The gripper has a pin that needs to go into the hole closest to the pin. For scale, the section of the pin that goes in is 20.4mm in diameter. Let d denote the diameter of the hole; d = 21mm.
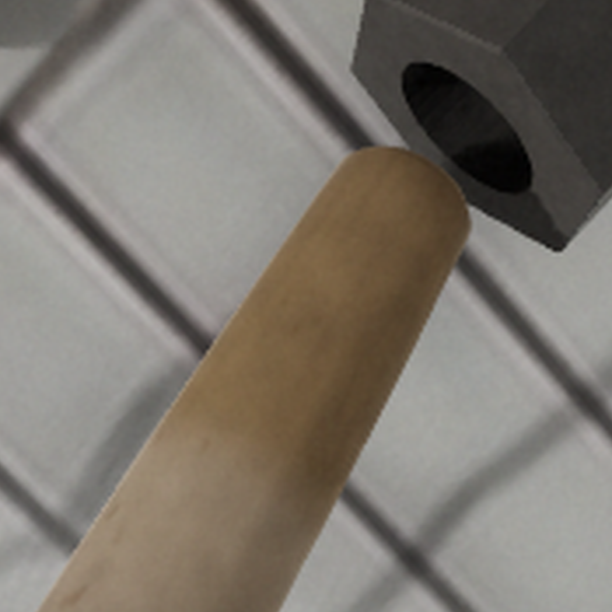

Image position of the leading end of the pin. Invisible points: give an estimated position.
(414, 182)

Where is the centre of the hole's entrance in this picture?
(466, 129)

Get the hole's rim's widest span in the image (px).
173 px

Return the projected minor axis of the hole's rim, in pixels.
69 px

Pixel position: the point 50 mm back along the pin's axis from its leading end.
(211, 523)

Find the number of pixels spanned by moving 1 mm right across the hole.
8.2

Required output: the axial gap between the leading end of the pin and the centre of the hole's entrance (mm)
9 mm

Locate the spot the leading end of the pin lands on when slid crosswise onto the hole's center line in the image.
(415, 183)

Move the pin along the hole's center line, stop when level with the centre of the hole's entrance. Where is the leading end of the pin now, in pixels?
(464, 128)

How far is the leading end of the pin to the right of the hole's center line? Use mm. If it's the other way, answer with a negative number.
0

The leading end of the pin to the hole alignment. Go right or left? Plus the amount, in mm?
0 mm

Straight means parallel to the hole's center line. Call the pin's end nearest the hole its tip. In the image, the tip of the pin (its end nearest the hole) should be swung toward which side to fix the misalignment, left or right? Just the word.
right

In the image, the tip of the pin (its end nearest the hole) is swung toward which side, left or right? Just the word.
left

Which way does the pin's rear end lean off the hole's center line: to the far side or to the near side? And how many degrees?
Near side, 12.1°

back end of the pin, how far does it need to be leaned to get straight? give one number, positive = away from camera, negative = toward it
+12.1°
